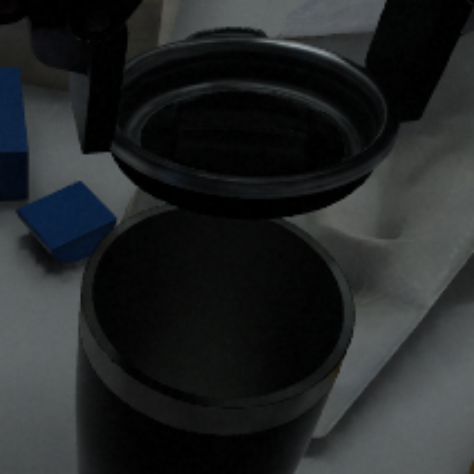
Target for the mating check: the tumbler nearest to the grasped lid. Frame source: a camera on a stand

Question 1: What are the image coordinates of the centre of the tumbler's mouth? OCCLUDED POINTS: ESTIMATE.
x=217, y=295
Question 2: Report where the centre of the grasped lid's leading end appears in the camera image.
x=240, y=146
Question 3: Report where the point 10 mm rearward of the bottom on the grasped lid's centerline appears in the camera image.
x=244, y=109
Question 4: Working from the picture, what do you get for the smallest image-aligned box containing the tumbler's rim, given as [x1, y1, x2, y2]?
[92, 207, 343, 398]
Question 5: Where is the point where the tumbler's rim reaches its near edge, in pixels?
x=195, y=395
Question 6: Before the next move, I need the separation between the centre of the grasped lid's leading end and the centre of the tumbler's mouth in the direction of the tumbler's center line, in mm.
35
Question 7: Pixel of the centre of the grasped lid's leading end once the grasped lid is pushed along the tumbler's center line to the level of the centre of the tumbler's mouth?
x=219, y=245
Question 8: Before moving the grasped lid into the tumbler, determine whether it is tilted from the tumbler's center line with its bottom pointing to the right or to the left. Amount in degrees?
5 deg right
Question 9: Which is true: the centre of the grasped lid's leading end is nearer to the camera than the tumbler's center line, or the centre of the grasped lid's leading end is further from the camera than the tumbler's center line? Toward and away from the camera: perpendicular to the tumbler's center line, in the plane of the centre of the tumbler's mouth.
further
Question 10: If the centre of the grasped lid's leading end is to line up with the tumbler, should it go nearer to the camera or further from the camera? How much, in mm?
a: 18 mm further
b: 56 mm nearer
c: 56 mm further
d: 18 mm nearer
d
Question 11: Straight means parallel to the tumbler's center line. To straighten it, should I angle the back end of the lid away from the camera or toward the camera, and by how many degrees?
Toward the camera, 10 degrees
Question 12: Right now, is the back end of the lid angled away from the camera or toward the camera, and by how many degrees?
Away from the camera, 10 degrees
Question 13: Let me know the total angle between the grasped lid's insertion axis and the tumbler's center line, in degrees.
11
